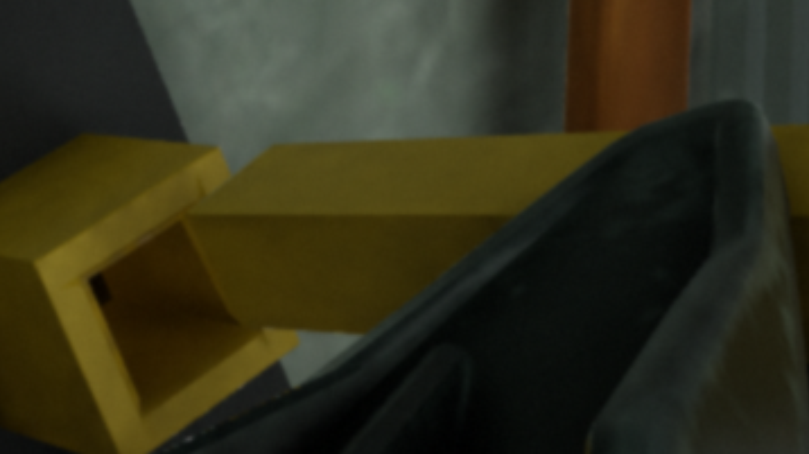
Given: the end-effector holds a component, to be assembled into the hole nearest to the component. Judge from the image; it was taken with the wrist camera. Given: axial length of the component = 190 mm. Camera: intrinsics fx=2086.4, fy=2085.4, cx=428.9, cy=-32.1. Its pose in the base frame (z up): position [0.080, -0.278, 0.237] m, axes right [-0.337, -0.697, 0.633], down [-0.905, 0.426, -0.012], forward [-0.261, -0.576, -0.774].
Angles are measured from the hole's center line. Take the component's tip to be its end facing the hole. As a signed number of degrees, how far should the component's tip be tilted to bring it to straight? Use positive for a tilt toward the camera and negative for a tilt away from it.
-3°
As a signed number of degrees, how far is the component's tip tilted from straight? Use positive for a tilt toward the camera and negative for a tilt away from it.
+3°
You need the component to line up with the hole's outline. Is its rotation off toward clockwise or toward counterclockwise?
It's off toward counterclockwise.
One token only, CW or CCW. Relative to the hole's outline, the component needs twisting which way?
CW
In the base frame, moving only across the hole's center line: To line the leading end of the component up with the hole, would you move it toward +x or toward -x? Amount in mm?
-x, 7.6 mm
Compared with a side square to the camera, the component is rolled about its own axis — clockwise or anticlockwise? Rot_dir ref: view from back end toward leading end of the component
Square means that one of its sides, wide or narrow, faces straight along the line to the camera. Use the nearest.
anticlockwise
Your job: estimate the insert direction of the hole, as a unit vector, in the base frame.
[0.00, 0.00, -1.00]
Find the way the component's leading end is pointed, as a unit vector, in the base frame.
[-0.03, 0.10, -0.99]
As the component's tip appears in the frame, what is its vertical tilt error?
Tip tilted down
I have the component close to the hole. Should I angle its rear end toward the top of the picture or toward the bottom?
Bottom
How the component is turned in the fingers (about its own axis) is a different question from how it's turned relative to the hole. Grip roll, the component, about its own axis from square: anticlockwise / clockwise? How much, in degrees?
clockwise, 5 deg
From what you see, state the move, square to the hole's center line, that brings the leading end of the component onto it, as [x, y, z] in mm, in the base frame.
[-7.6, 4.5, 0.0]
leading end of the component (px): (242, 234)
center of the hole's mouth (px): (173, 305)
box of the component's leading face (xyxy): [173, 149, 307, 321]
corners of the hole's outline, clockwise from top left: (83, 278), (204, 200), (258, 330), (142, 412)
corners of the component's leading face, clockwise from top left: (173, 217), (257, 149), (307, 250), (227, 321)
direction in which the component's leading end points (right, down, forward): [-0.69, 0.08, 0.72]
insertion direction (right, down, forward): [-0.63, 0.01, 0.77]
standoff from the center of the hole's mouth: 12.2 mm
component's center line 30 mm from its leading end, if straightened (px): (420, 262)
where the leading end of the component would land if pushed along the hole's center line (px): (180, 224)
